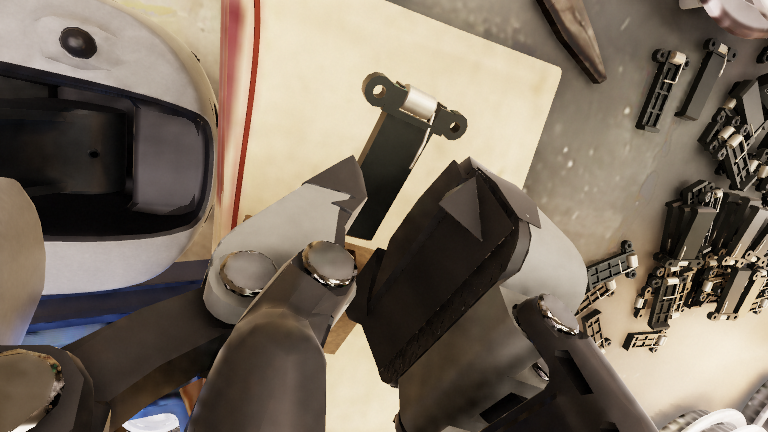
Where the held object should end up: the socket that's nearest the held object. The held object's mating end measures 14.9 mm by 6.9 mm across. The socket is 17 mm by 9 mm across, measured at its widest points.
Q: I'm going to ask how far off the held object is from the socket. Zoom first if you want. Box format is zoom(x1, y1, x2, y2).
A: zoom(210, 30, 490, 310)
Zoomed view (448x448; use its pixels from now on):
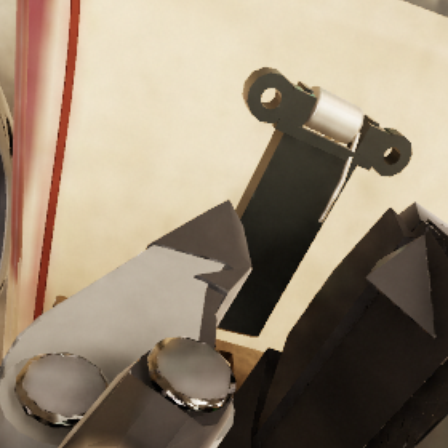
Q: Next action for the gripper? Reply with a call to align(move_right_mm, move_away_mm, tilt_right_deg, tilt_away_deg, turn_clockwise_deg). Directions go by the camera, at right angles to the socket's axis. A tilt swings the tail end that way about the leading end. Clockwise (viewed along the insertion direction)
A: align(-0.3, -0.1, 2, -5, 5)
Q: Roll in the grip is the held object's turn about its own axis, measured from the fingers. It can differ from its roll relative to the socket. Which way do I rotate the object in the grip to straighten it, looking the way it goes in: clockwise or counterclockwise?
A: clockwise
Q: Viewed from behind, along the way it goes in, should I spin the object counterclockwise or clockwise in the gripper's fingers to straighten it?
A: clockwise
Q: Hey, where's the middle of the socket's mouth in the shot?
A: (197, 358)
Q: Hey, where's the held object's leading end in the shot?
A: (218, 324)
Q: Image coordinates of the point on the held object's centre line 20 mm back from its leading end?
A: (262, 242)
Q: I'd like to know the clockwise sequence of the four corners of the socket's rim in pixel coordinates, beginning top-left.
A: (158, 333), (232, 353), (235, 383), (157, 363)
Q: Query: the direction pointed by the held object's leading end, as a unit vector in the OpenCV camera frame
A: [-0.45, 0.78, 0.43]
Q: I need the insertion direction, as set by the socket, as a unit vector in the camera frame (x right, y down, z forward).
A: [-0.46, 0.73, 0.50]
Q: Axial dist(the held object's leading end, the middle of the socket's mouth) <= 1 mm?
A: no
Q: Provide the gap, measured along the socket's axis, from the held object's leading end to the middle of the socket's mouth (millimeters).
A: 10.2
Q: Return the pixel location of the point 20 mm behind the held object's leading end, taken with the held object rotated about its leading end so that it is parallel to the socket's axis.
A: (263, 247)
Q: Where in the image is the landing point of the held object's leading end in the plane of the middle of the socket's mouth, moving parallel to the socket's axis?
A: (198, 358)
